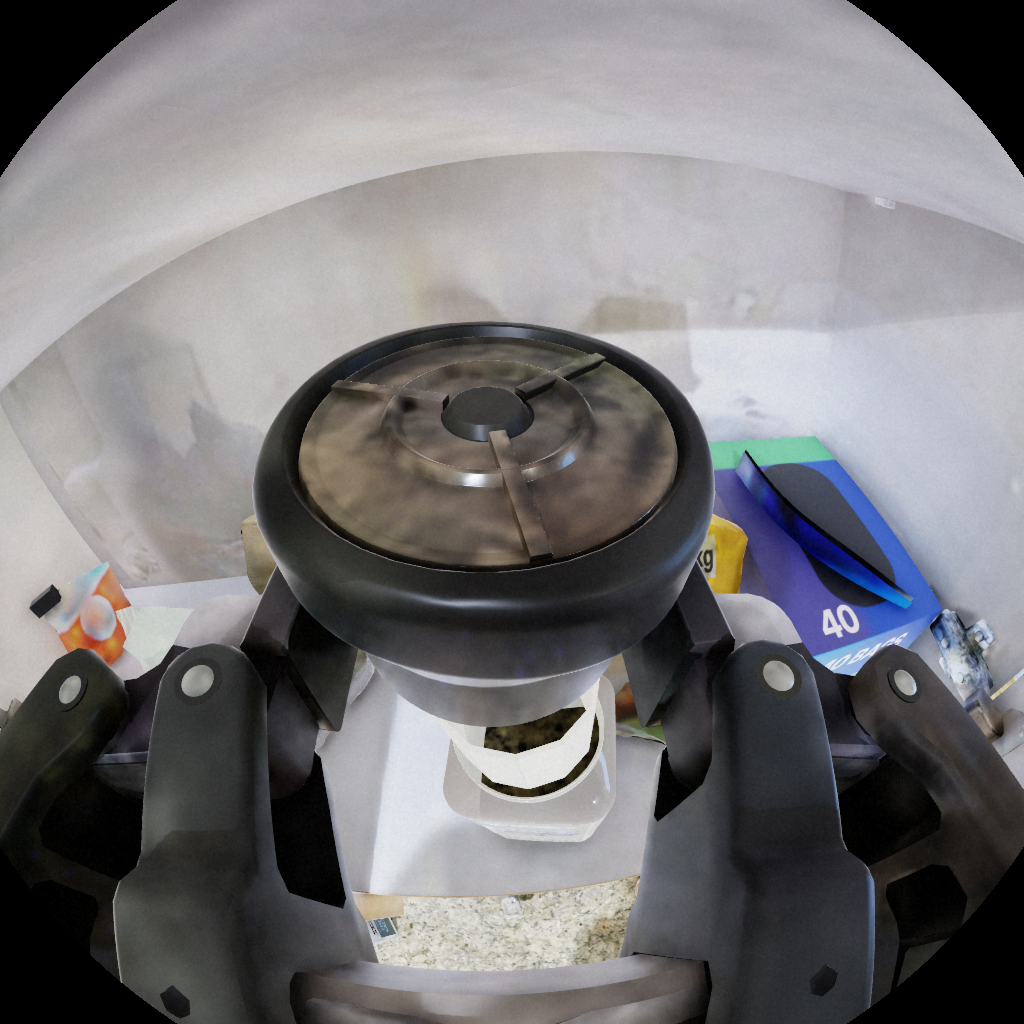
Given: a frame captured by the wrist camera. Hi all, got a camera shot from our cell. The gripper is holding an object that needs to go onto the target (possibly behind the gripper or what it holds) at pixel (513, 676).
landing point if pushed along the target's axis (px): (512, 677)
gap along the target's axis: 32.6 mm
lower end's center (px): (491, 595)

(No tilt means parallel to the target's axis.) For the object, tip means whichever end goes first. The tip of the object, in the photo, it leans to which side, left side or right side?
left

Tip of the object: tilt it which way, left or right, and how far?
7° to the right

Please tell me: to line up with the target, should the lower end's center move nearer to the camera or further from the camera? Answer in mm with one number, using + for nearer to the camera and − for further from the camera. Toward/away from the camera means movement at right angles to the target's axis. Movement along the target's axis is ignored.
-0.4
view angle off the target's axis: 27 deg
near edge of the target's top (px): (535, 756)

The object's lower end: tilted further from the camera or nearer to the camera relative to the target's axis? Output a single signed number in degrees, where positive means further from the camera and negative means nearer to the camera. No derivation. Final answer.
7

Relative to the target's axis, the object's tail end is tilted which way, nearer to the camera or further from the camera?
nearer
